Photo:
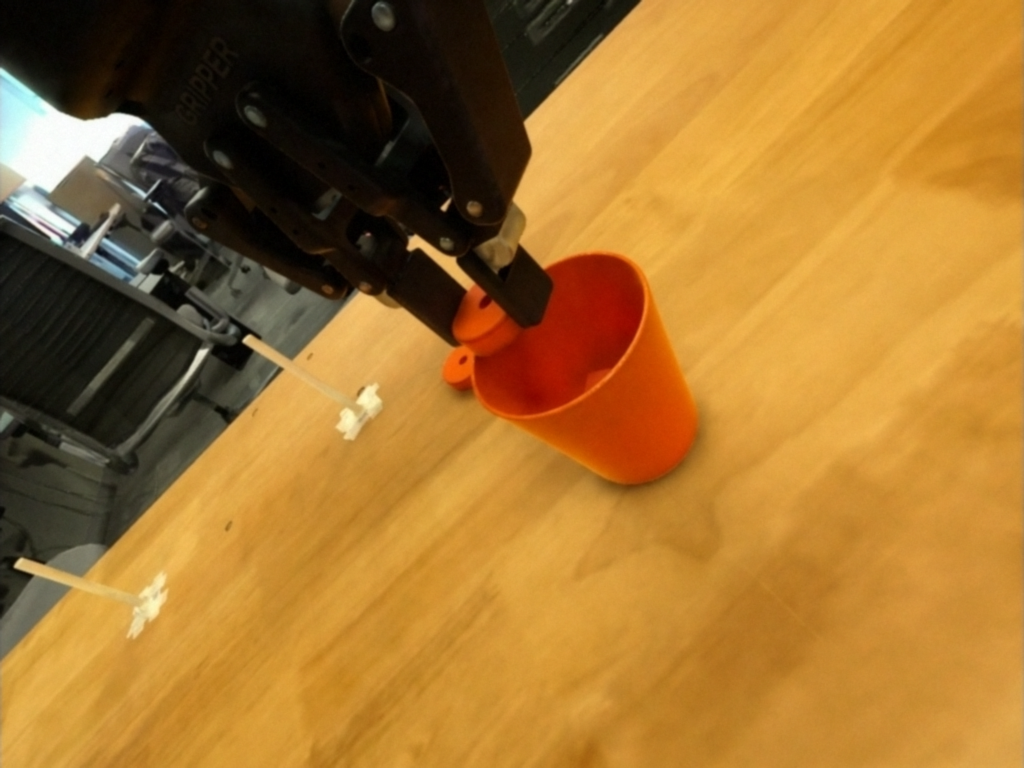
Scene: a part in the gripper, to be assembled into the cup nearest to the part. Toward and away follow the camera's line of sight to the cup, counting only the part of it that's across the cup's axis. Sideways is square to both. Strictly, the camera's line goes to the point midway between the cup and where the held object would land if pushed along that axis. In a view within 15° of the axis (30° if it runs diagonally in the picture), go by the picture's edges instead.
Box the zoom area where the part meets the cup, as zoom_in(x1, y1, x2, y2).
zoom_in(310, 190, 690, 570)
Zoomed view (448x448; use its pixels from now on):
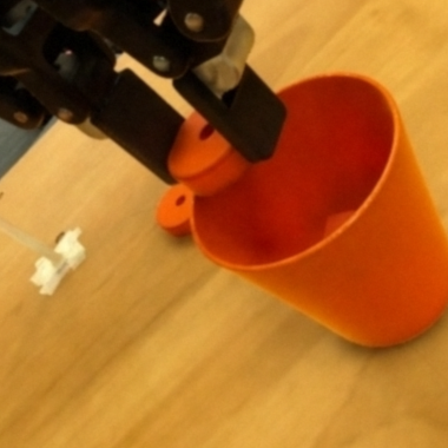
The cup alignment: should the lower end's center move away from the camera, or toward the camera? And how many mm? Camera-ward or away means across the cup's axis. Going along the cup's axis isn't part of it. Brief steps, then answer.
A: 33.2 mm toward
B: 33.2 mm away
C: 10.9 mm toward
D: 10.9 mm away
Lower end at [228, 149], cup at [284, 164]
Gap along the axis ≈ 11.8 mm
Pushed straight in, it lands at [248, 170]
Its miss has a component of 20.0 px away from the camera
Scale that way ≈ 1.83 px/mm
Offset = 20.0 / 1.83 = 10.9 mm
So: C
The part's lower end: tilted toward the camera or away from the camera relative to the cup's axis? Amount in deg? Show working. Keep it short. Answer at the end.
If it were straight, the part would be seen about 56° from end-on
It's seen about 60° from end-on
Its upper end leans 60 - 56 = 4° away from the camera, so its lower end points toward the camera
So: 4° toward
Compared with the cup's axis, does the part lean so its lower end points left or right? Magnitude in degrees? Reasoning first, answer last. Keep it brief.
Lower end at [228, 149]
10 mm back along its center line: [207, 131]
If it were straight, that would be at [210, 130]
The difference has a component of 2.4 px left
At about 3.16 px/mm, that's 2.4 / 3.16 = 0.8 mm
Its upper end leans asin(0.8 / 10) = 5° that way, so its lower end points right
So: 5° right
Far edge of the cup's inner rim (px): [241, 119]
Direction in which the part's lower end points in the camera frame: [0.64, 0.51, 0.58]
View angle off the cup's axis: 52°
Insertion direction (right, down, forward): [0.57, 0.53, 0.64]
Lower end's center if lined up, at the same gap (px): [265, 142]
